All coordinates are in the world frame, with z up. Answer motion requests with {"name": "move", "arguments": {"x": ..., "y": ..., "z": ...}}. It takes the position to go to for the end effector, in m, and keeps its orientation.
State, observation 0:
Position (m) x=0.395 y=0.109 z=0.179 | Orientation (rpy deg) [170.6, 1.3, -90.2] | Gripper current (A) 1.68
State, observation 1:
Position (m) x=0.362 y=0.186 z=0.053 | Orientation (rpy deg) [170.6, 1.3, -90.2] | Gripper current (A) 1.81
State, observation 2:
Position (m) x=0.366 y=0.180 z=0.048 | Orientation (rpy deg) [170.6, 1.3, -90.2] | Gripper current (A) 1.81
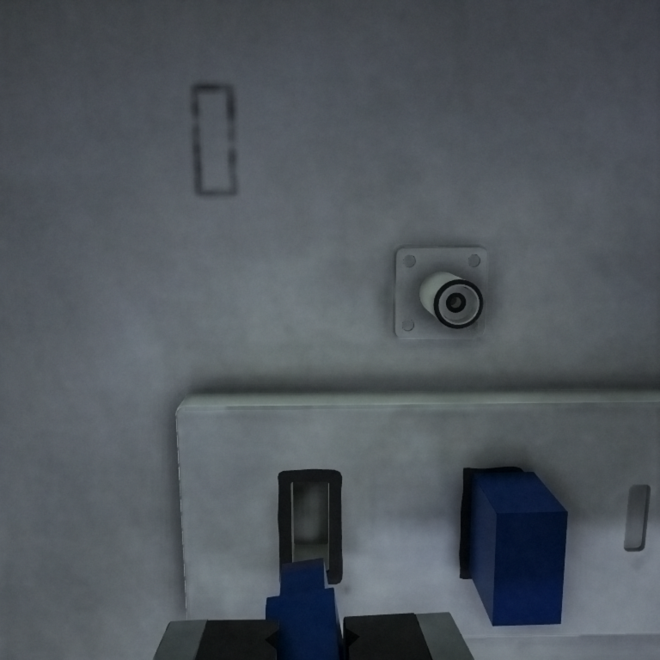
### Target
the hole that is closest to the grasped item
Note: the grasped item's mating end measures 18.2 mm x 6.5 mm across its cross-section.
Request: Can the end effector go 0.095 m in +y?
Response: {"name": "move", "arguments": {"x": 0.366, "y": 0.275, "z": 0.048}}
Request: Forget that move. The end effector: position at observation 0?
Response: x=0.395 y=0.109 z=0.179
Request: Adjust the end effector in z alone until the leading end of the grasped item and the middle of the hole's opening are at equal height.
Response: {"name": "move", "arguments": {"x": 0.366, "y": 0.180, "z": 0.025}}
